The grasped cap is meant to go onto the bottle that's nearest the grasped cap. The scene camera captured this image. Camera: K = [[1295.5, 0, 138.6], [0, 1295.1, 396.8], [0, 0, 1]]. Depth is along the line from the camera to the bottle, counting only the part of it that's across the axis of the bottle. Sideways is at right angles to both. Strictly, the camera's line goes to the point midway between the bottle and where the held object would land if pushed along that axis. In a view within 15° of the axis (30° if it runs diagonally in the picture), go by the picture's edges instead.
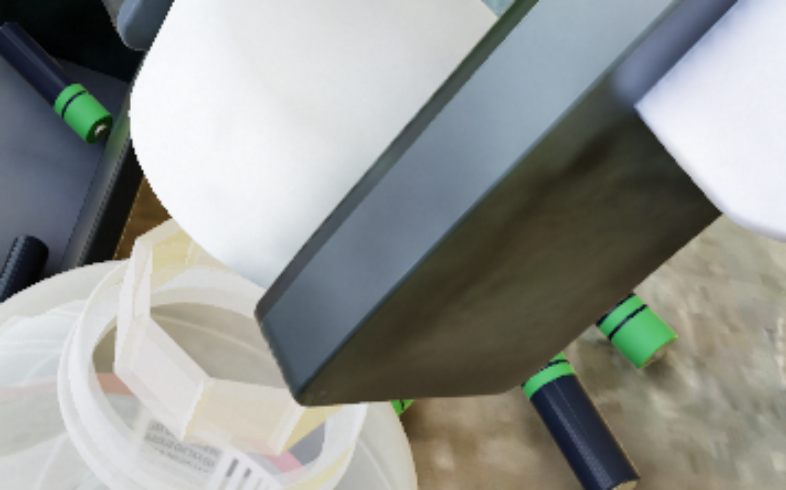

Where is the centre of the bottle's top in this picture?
(253, 298)
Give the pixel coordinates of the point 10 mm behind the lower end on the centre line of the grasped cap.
(376, 57)
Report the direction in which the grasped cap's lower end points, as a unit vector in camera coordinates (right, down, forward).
[-0.32, 0.54, 0.78]
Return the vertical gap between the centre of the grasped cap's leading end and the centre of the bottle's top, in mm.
17.6 mm
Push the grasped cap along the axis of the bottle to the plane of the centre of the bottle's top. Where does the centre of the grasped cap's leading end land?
(243, 312)
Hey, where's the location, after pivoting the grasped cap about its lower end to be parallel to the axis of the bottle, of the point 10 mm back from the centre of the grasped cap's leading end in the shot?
(357, 56)
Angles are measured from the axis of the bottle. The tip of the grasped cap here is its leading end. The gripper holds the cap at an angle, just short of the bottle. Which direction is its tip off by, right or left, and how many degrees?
Left, 6 degrees
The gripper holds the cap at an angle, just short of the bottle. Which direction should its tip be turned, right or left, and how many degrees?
Right, 6 degrees
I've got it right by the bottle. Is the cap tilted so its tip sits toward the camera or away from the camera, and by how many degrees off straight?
Tip toward the camera, 4°
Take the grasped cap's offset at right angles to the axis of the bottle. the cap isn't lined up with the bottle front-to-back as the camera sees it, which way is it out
forward, toward the camera
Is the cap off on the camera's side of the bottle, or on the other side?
the camera's side
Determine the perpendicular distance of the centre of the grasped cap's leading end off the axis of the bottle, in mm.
1.8 mm
